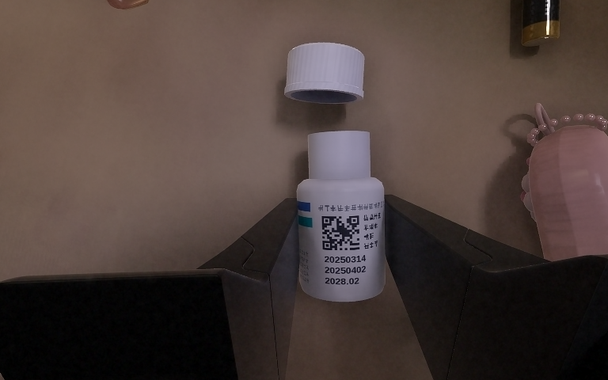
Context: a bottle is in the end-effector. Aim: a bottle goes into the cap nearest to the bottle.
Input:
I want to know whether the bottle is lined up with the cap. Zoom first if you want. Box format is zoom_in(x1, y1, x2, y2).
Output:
zoom_in(200, 0, 490, 290)
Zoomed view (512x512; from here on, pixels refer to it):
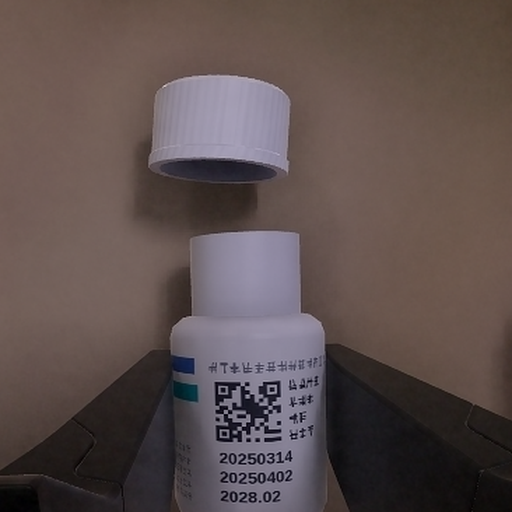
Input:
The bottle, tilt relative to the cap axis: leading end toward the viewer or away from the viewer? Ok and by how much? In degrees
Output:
away, 1 degree
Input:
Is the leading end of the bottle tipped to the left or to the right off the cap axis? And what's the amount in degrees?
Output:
left, 5 degrees
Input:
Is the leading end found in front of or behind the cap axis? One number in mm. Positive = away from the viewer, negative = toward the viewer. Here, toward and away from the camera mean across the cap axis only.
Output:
-3.1
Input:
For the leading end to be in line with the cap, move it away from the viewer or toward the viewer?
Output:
away
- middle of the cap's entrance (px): (217, 171)
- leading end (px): (244, 237)
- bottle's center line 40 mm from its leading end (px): (249, 462)
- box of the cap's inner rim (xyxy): [158, 159, 277, 181]
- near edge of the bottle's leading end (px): (245, 231)
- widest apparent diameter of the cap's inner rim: 119 px
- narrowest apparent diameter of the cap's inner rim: 22 px
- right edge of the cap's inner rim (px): (277, 174)
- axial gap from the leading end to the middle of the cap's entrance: 11.5 mm
